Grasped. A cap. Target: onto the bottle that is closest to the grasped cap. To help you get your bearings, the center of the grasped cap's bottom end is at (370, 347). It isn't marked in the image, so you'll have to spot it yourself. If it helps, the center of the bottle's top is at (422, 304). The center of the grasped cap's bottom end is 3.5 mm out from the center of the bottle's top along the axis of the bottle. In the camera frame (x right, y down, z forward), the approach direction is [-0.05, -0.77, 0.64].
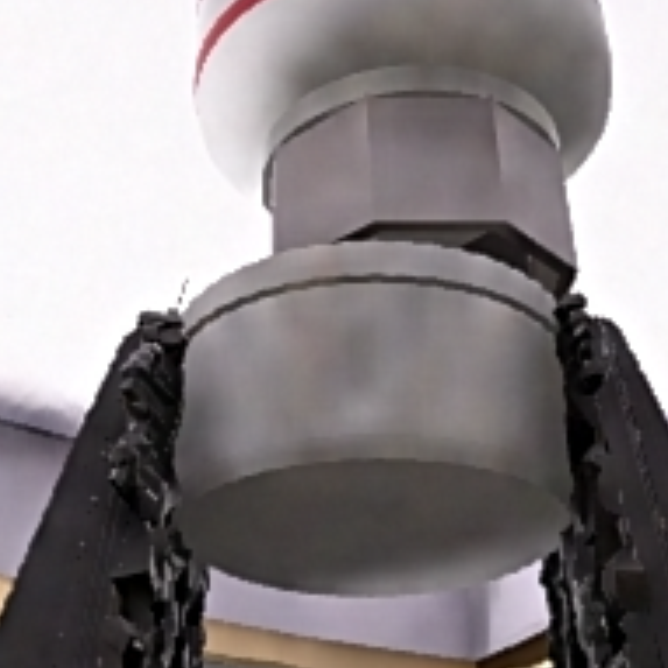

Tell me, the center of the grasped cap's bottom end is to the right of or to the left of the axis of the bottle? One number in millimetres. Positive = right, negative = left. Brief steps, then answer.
Leading end at (370, 347), bottle at (422, 304)
Gap along the axis ≈ 3.5 mm
Pushed straight on, it lands at (368, 307)
Its miss has a component of 53.4 px left
Scale that way ≈ 13.09 px/mm
Offset = 53.4 / 13.09 = 4.1 mm
Answer: -4.1

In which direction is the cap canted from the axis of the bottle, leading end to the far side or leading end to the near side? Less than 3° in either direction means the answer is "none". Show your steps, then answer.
If it were straight, the cap would be seen about 62° from end-on
It's seen about 61° from end-on
Its rear end leans 62 - 61 = 1° to the near side, so its leading end points to the far side
Answer: none
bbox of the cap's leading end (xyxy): [172, 237, 568, 431]
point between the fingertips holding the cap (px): (371, 348)
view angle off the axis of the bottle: 60°
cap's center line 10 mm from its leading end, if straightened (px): (377, 468)
